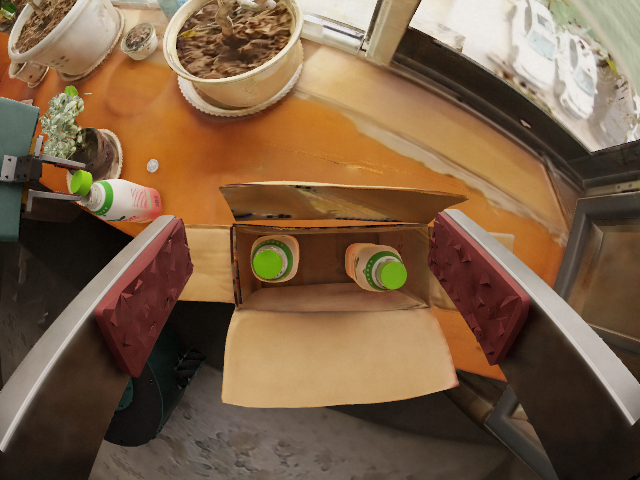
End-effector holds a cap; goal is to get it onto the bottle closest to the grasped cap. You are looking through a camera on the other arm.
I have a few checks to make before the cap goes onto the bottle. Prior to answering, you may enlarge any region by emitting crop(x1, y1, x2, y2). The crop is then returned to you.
crop(30, 130, 130, 230)
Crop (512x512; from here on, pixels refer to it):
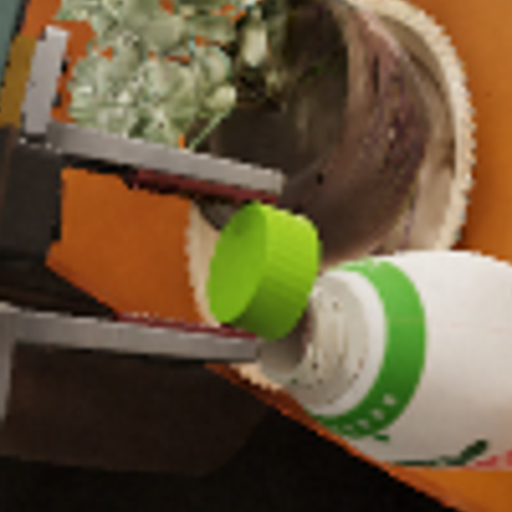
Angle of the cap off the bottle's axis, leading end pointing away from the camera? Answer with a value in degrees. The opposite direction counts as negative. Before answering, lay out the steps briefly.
Leading end at (284, 279)
10 mm back along its center line: (254, 269)
If it were straight, that would be at (259, 274)
The difference has a component of 6.8 px away from the camera
At about 2.61 px/mm, that's 6.8 / 2.61 = 2.6 mm
Its rear end leans asin(2.6 / 10) = 15° that way, so its leading end points toward the camera
So: -15
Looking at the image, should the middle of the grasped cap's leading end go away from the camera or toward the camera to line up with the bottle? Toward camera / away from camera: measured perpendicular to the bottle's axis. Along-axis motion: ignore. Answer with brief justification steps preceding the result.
Leading end at (284, 279), bottle at (284, 334)
Gap along the axis ≈ 8.3 mm
Pushed straight on, it lands at (304, 284)
Its miss has a component of 10.0 px toward the camera
Scale that way ≈ 2.6 px/mm
Offset = 10.0 / 2.6 = 3.8 mm
So: Away
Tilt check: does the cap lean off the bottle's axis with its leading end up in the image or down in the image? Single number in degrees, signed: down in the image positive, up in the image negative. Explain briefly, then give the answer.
Leading end at (284, 279)
10 mm back along its center line: (254, 269)
If it were straight, that would be at (259, 274)
The difference has a component of 4.0 px up in the image
At about 4.13 px/mm, that's 4.0 / 4.13 = 1.0 mm
Its rear end leans asin(1.0 / 10) = 6° that way, so its leading end points down in the image
So: 6
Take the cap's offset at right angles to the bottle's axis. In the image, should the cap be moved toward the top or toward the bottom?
Bottom
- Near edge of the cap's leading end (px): (315, 283)
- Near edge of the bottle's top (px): (316, 341)
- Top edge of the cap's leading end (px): (302, 218)
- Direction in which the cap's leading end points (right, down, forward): [0.19, 0.12, 0.97]
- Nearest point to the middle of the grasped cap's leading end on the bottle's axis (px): (264, 331)
